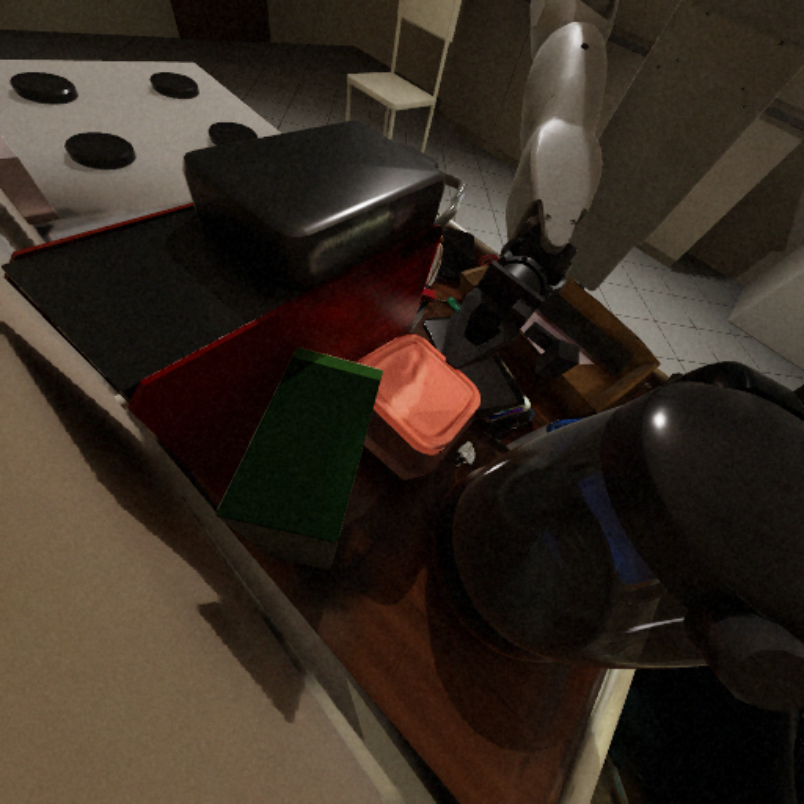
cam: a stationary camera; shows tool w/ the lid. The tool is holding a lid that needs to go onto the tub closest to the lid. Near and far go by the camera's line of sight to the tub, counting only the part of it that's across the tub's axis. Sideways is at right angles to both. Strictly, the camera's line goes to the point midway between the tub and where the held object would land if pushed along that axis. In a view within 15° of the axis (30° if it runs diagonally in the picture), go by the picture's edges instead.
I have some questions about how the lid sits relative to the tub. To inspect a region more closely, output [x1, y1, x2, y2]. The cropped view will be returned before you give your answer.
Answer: [340, 290, 570, 520]
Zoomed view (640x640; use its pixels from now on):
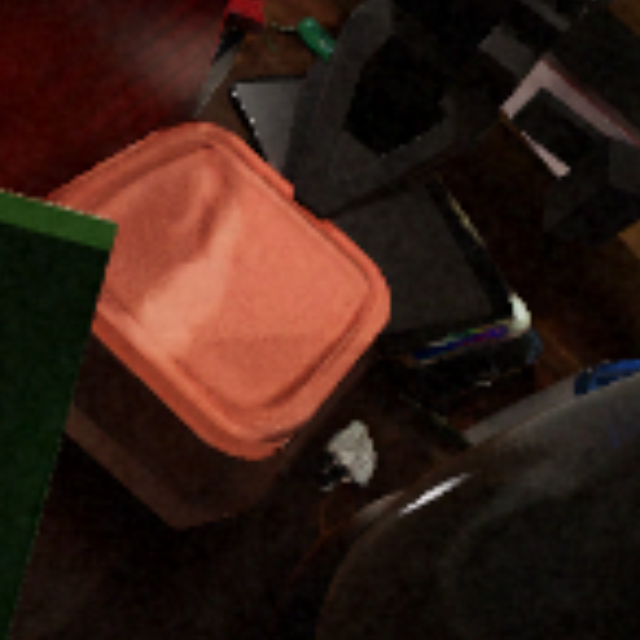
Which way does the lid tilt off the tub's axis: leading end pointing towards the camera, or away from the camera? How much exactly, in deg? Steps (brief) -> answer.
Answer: Leading end at (217, 275)
10 mm back along its center line: (232, 257)
If it were straight, that would be at (225, 258)
The difference has a component of 4.1 px away from the camera
At about 2.44 px/mm, that's 4.1 / 2.44 = 1.7 mm
Its upper end leans asin(1.7 / 10) = 10° that way, so its leading end points towards the camera
Final answer: Towards, 10°
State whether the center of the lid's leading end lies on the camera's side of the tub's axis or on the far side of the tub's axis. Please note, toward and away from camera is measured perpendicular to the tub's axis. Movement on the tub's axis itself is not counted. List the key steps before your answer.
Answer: Leading end at (217, 275), tub at (205, 337)
Gap along the axis ≈ 17.6 mm
Pushed straight on, it lands at (205, 303)
Its miss has a component of 30.6 px away from the camera
Scale that way ≈ 2.41 px/mm
Offset = 30.6 / 2.41 = 12.7 mm
Final answer: Far side
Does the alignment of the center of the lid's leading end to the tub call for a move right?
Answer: Yes
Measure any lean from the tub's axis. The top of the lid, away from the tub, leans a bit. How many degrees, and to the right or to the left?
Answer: 10° to the right
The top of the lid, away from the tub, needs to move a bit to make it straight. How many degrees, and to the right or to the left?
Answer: 10° to the left
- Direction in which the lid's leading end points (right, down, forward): [-0.42, 0.55, 0.72]
